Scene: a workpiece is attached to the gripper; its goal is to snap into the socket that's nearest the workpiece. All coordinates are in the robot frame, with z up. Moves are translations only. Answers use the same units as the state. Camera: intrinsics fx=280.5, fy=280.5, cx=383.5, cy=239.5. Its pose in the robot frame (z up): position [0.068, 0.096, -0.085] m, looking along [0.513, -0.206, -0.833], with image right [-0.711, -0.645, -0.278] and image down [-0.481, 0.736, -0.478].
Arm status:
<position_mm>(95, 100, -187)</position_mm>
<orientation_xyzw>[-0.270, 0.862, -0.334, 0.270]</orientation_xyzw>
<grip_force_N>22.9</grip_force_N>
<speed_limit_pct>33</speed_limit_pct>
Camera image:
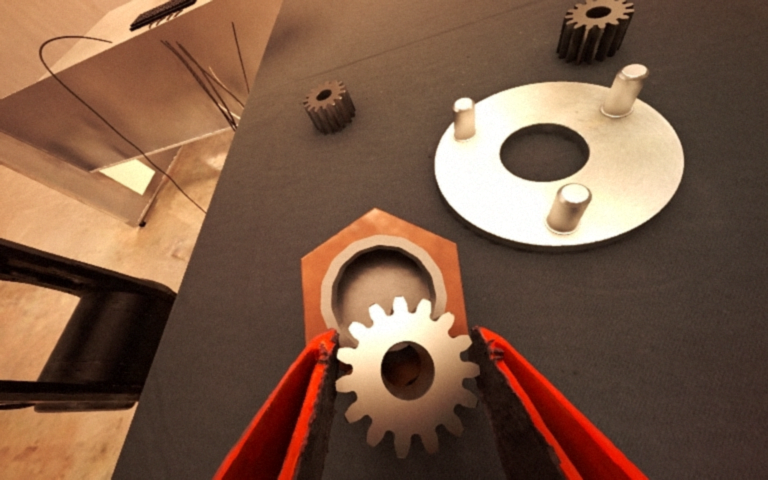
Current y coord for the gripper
100 mm
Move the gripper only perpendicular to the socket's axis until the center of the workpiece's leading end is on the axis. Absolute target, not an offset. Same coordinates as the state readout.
(113, 86, -177)
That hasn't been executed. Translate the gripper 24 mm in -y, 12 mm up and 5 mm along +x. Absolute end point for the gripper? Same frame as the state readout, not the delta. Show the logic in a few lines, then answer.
Now at (95, 100, -187)
Move by (5, -24, 12)
x: 95 + 5 = 100
y: 100 - 24 = 76
z: -187 + 12 = -175
Answer: (100, 76, -175)
